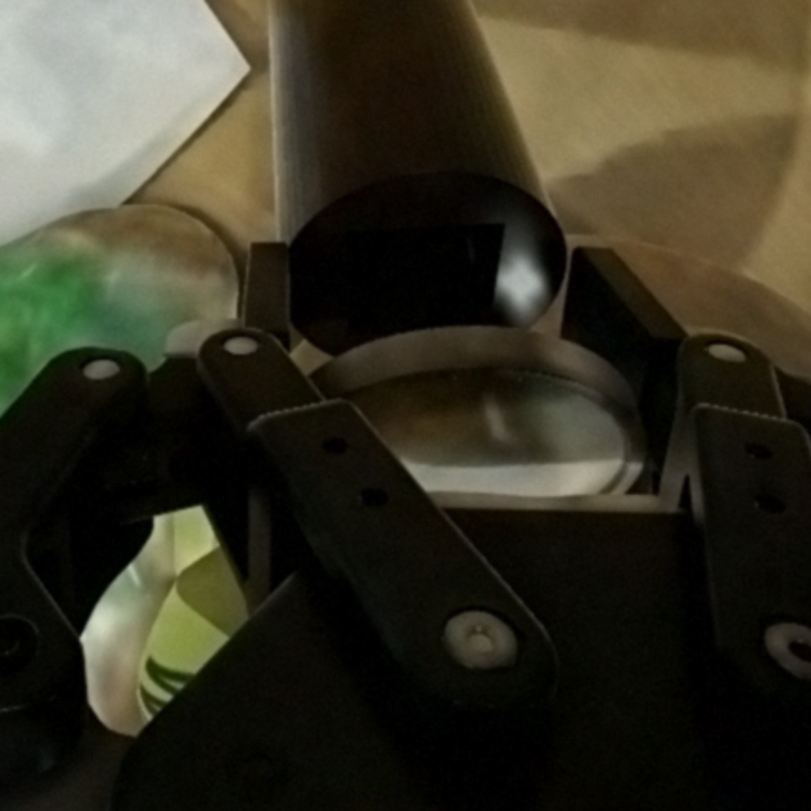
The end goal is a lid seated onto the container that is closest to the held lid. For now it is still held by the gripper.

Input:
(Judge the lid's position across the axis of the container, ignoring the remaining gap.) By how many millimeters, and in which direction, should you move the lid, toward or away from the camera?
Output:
0.8 mm away from the camera

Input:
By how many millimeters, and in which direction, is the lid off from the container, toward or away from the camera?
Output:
0.8 mm toward the camera

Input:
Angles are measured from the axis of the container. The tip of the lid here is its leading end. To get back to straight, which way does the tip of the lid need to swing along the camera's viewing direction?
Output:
Away from the camera

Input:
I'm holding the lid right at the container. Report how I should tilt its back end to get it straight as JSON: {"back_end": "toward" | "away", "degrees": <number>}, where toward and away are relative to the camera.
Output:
{"back_end": "toward", "degrees": 3}

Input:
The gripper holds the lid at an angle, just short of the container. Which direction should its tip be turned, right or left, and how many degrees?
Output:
Left, 3 degrees

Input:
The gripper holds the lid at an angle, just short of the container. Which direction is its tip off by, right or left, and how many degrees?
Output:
Right, 3 degrees

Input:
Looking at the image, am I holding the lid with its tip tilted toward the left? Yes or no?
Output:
No
